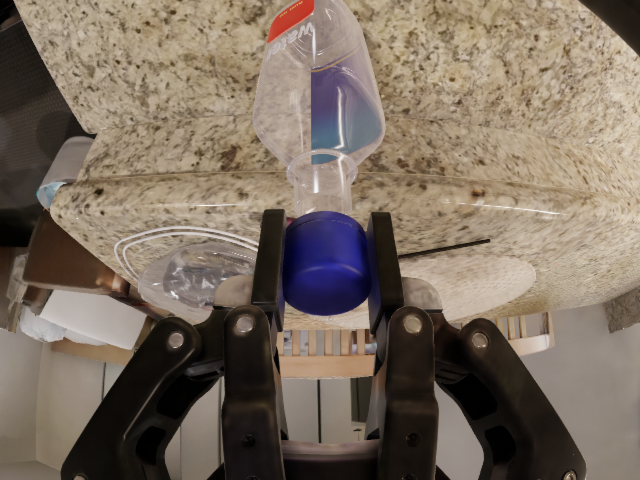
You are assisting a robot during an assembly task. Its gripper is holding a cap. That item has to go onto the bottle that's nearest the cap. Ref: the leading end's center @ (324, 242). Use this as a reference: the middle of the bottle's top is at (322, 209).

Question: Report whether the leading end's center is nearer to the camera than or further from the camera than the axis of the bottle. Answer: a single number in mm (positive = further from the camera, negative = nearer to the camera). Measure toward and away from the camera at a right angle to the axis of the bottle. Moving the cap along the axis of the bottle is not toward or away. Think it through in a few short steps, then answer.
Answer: Leading end at (324, 242), bottle at (322, 209)
Gap along the axis ≈ 21.6 mm
Pushed straight on, it lands at (323, 193)
Its miss has a component of 15.4 px nearer to the camera
Scale that way ≈ 1.34 px/mm
Offset = 15.4 / 1.34 = 11.5 mm
=> -11.5

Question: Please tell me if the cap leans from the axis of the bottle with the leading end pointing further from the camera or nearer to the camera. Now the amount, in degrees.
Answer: Further, 17 degrees

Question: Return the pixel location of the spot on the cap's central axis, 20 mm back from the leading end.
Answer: (325, 286)

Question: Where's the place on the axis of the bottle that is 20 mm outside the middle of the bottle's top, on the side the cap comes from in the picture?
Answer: (324, 251)

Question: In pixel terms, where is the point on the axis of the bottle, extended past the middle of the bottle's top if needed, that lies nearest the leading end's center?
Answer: (324, 255)

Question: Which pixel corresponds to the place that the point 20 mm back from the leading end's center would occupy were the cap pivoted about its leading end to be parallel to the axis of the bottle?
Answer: (325, 294)

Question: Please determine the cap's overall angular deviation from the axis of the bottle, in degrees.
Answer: 17 degrees

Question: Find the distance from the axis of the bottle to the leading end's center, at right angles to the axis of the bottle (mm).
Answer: 11.5 mm
